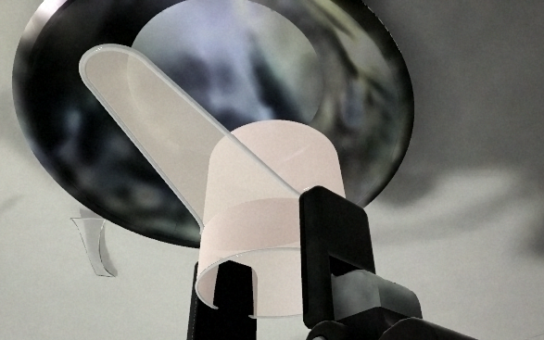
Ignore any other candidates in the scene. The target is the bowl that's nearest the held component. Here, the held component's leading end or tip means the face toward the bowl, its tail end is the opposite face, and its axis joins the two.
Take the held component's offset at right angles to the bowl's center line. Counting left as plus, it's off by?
-18 mm
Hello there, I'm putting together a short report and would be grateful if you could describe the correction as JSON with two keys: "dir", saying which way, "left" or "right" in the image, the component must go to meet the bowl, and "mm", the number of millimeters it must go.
{"dir": "left", "mm": 18}
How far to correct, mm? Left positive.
18 mm
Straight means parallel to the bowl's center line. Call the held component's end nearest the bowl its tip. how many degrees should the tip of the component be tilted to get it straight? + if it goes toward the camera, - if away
-7°
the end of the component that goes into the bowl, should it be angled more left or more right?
right
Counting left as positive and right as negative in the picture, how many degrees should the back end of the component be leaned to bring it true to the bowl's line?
2°
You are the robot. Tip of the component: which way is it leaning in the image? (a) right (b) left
b
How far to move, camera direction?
4 mm toward the camera.
